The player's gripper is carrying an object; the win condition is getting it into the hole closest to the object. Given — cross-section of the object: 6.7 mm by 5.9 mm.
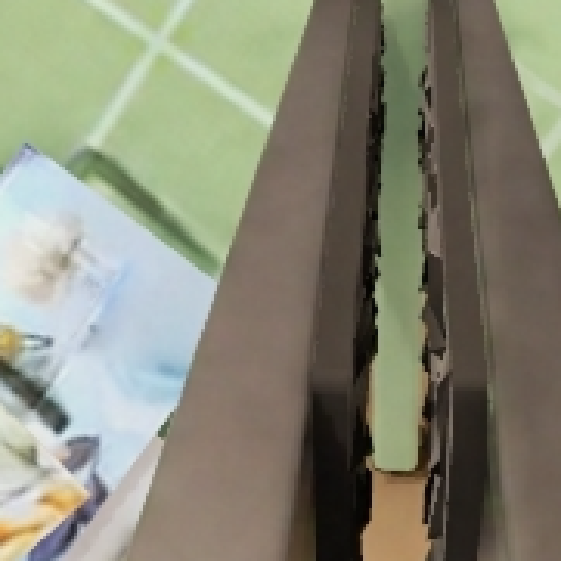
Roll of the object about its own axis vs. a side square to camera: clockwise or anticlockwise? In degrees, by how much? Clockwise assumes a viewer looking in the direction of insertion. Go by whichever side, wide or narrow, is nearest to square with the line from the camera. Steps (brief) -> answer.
Across its leading end, its midline runs from (373, 453) to (418, 455)
Square to the camera, that would run from (373, 453) to (418, 455)
So it's rolled about 0°
Answer: 0 degrees

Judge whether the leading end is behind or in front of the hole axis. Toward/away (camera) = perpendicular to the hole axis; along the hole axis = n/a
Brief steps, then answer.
Leading end at (395, 454), hole at (399, 447)
Gap along the axis ≈ 2.7 mm
Pushed straight in, it lands at (396, 464)
Its miss has a component of 17.0 px toward the viewer
Scale that way ≈ 6.68 px/mm
Offset = 17.0 / 6.68 = 2.5 mm
Answer: In front

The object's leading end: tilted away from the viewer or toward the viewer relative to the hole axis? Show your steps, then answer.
Leading end at (395, 454)
50 mm back along its center line: (400, 203)
If it were straight, that would be at (362, 215)
The difference has a component of 8.4 px away from the viewer
At about 6.27 px/mm, that's 8.4 / 6.27 = 1.3 mm
Its rear end leans asin(1.3 / 50) = 1° that way, so its leading end points toward the viewer
Answer: Toward

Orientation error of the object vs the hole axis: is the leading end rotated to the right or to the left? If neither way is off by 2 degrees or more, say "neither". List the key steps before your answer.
Leading end at (395, 454)
50 mm back along its center line: (400, 203)
If it were straight, that would be at (362, 215)
The difference has a component of 38.9 px to the right
At about 8.2 px/mm, that's 38.9 / 8.2 = 4.7 mm
Its rear end leans asin(4.7 / 50) = 5° that way, so its leading end points to the left
Answer: Left

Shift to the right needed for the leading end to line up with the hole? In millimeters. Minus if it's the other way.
0.7

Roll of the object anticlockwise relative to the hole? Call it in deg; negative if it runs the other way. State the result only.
0
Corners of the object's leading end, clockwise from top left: (373, 434), (417, 436), (418, 475), (372, 473)
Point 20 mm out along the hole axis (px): (388, 365)
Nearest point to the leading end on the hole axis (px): (397, 436)
